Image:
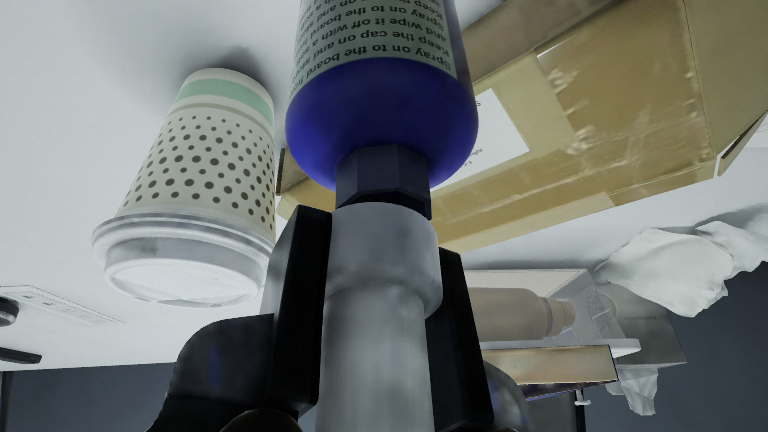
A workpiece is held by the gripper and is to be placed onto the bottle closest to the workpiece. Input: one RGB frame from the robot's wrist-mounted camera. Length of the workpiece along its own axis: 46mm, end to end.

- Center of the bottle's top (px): (385, 214)
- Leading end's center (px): (373, 244)
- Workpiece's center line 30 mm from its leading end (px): (375, 382)
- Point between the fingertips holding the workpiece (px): (366, 249)

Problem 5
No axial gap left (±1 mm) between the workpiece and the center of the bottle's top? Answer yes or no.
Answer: No
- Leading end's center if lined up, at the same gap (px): (386, 243)
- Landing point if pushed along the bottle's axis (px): (372, 214)

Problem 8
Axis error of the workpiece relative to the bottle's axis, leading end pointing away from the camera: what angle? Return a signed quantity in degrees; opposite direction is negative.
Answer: 11.5

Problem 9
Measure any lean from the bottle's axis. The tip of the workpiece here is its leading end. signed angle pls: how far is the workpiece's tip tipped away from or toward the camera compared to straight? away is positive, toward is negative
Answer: +11.5°

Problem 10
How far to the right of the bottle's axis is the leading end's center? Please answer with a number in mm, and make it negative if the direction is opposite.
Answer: -3

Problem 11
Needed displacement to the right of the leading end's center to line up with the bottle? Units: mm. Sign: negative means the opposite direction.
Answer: 3
